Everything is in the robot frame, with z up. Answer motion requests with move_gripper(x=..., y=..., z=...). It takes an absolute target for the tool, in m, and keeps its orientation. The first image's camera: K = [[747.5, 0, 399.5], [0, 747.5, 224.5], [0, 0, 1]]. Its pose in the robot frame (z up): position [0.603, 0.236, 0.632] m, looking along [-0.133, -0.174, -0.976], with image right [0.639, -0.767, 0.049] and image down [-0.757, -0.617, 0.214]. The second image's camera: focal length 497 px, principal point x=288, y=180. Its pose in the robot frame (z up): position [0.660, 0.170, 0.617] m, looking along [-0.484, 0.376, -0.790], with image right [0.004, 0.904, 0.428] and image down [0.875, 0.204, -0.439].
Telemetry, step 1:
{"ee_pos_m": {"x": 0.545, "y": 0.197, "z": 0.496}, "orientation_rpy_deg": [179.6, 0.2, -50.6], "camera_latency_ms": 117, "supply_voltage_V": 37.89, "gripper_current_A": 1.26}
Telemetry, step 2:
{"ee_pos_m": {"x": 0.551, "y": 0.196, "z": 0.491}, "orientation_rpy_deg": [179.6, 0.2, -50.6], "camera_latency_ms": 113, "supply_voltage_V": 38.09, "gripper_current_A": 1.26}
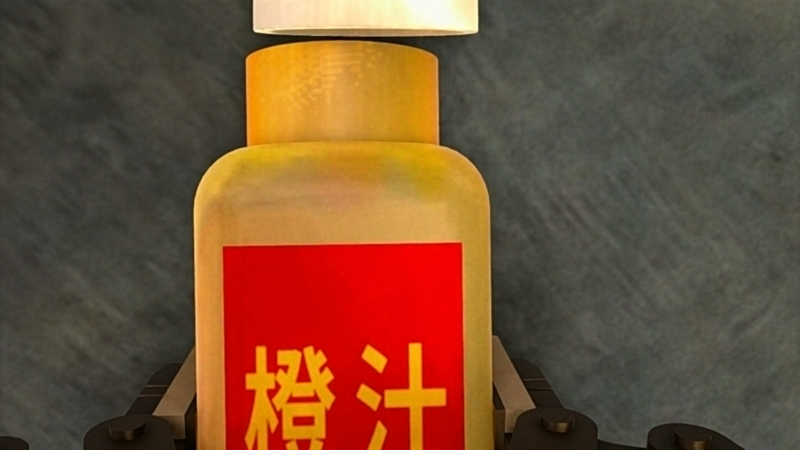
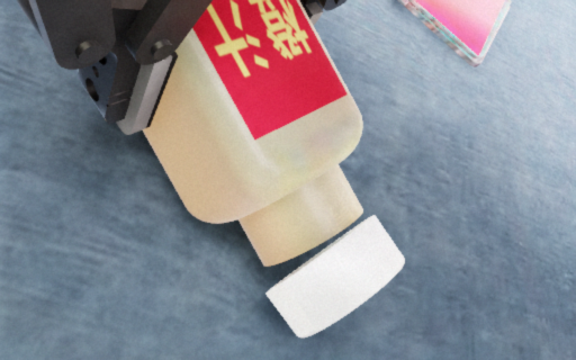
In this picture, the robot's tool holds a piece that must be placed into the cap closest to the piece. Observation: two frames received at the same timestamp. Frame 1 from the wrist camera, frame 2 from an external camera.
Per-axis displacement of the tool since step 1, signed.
{"x": 0.006, "y": -0.001, "z": -0.005}
